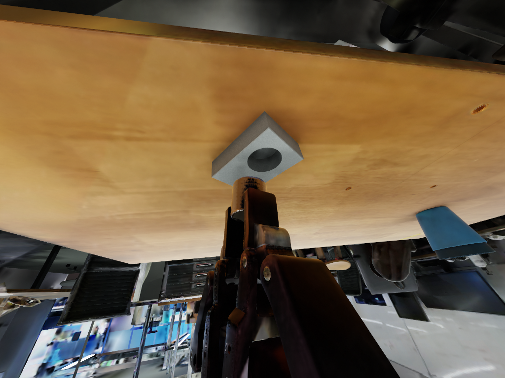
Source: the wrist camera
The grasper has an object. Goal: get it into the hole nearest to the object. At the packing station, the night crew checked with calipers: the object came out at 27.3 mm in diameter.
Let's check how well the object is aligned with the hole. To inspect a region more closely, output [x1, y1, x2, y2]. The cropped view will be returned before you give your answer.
[180, 120, 280, 220]
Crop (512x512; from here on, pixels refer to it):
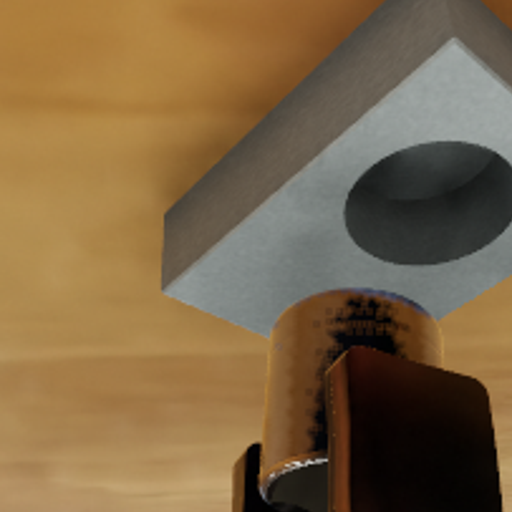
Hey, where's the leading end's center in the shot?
(356, 332)
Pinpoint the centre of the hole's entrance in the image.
(432, 209)
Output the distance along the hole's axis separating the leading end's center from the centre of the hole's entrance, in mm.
20.2 mm
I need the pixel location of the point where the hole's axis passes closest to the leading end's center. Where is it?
(451, 305)
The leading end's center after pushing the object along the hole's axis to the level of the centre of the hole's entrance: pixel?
(345, 235)
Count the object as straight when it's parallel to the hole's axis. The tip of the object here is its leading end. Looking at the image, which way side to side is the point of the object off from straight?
Right
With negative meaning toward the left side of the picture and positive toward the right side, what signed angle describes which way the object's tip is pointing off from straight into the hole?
+6°
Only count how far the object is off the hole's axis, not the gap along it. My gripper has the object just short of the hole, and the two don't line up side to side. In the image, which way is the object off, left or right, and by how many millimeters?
Left, 15.4 mm
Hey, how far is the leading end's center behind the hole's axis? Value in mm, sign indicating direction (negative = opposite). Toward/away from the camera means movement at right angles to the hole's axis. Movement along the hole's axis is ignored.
3.2
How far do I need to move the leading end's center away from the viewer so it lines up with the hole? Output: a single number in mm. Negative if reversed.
-3.2
